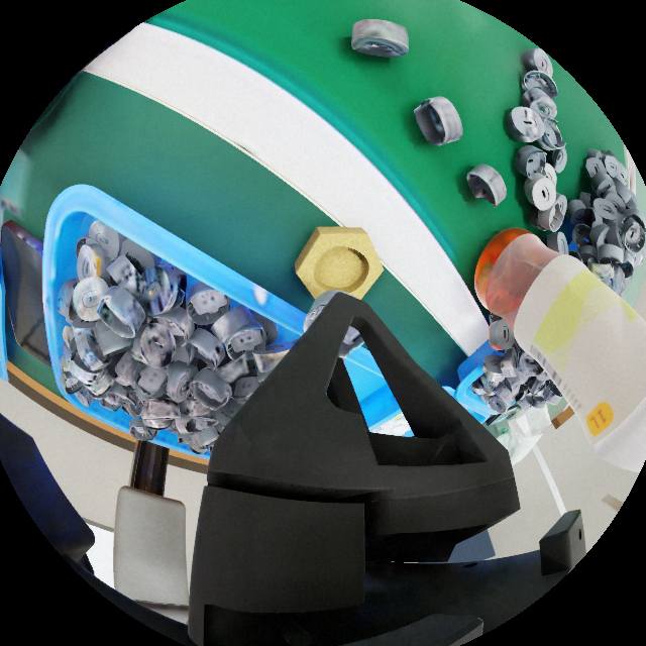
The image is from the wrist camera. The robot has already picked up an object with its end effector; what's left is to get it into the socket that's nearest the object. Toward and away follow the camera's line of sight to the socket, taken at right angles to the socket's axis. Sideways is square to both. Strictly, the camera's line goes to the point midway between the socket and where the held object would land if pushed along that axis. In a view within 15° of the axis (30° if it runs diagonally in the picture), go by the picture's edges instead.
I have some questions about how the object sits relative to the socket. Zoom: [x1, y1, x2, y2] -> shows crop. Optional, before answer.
[250, 230, 410, 390]
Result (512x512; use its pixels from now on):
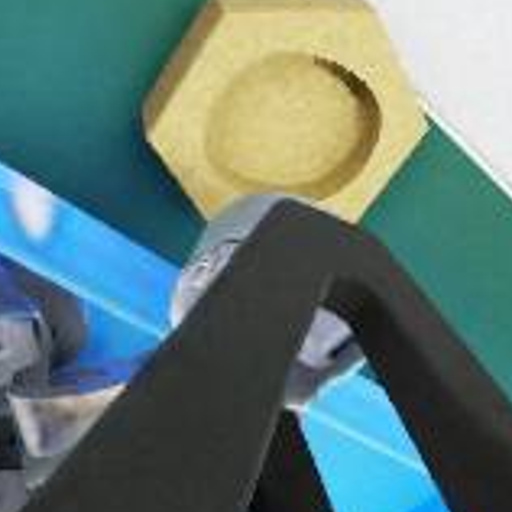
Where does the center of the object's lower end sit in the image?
(290, 278)
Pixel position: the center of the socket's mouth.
(294, 132)
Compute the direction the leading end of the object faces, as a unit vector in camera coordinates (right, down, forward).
[0.24, -0.54, 0.81]
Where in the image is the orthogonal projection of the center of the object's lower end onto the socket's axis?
(353, 258)
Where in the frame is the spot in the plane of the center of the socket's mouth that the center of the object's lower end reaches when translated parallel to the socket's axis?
(245, 148)
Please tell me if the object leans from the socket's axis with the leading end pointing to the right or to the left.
right
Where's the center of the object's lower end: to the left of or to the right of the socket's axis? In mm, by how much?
9 mm left
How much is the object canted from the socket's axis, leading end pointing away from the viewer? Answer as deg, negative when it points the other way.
+14
